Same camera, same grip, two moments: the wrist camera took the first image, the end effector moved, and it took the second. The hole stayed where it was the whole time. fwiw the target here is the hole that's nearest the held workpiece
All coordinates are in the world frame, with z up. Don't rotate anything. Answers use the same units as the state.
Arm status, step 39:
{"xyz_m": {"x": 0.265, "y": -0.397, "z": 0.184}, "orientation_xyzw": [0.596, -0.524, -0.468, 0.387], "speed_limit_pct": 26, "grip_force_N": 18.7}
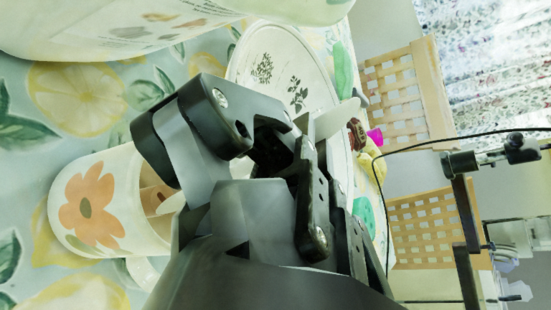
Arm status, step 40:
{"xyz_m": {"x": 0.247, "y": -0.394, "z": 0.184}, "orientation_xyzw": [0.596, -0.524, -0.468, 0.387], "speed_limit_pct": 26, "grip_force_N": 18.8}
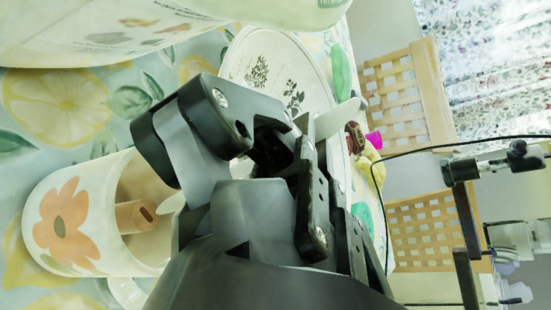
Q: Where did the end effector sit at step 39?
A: {"x": 0.265, "y": -0.397, "z": 0.184}
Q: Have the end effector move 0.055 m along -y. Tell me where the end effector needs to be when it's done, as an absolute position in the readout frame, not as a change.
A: {"x": 0.247, "y": -0.449, "z": 0.184}
